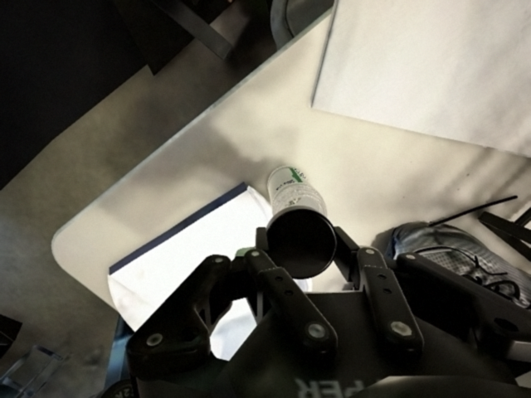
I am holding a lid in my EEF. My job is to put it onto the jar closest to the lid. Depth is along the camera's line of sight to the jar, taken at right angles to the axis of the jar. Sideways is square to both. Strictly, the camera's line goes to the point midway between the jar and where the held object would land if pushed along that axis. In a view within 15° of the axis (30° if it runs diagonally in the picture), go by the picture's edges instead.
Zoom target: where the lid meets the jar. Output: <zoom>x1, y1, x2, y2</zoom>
<zoom>220, 160, 360, 300</zoom>
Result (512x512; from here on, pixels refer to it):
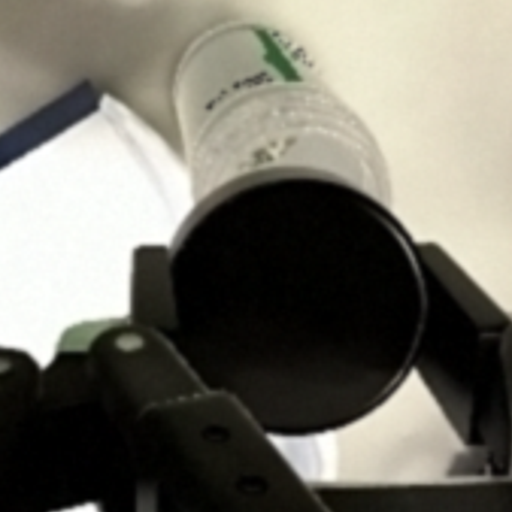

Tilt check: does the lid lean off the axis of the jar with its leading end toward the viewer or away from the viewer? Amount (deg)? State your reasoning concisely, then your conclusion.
If it were straight, the lid would be seen about 32° from end-on
It's seen about 21° from end-on
Its back end leans 32 - 21 = 11° toward the viewer, so its leading end points away from the viewer
=> away, 11°

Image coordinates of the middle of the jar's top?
[301, 212]

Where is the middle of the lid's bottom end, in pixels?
[286, 289]

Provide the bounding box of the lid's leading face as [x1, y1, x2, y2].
[161, 166, 411, 406]

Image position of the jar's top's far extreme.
[330, 288]

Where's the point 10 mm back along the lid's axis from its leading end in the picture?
[294, 306]

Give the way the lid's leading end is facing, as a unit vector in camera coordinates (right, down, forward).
[-0.02, -0.16, 0.99]

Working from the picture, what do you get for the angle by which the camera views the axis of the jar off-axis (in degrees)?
28°

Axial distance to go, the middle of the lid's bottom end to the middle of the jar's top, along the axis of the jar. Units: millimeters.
28.2 mm

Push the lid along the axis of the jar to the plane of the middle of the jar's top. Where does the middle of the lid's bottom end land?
[264, 226]
